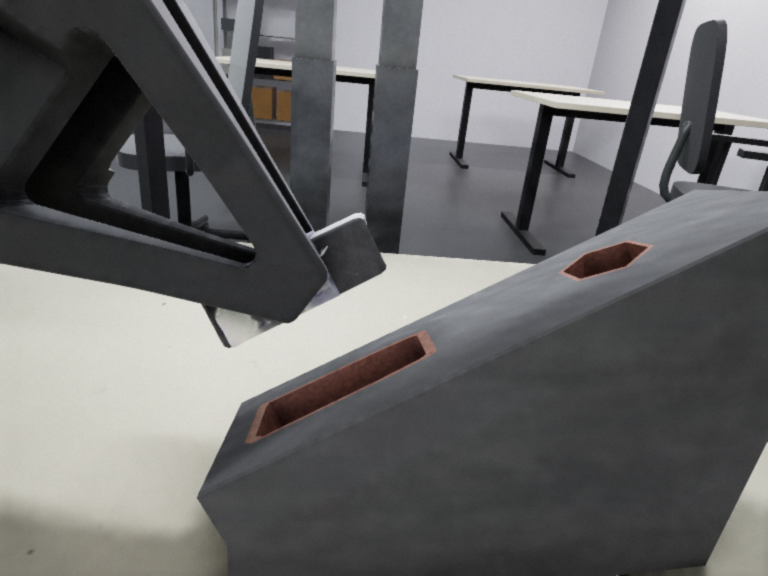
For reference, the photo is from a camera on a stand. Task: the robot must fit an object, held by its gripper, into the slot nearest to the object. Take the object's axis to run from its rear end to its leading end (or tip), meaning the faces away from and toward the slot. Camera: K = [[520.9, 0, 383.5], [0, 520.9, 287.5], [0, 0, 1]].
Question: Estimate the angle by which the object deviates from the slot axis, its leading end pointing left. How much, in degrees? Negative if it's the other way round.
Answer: 0

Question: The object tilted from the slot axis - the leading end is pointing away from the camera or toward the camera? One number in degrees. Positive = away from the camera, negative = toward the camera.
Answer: 0

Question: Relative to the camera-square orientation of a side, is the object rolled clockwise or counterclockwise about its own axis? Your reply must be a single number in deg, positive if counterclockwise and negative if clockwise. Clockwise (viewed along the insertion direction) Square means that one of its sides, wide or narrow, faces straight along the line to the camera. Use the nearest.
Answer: -8

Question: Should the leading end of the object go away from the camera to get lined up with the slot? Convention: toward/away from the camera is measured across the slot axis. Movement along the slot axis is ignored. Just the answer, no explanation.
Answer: No

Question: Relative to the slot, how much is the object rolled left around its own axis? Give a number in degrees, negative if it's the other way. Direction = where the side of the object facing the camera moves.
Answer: -1

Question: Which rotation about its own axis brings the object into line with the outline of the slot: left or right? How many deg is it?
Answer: 1° left

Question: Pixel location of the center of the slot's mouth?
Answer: (341, 383)

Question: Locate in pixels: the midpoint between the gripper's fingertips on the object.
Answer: (313, 290)

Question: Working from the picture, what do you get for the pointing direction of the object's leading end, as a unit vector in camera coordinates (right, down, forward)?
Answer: [0.42, 0.88, 0.21]

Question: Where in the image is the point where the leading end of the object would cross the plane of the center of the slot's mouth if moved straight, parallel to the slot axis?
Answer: (344, 371)
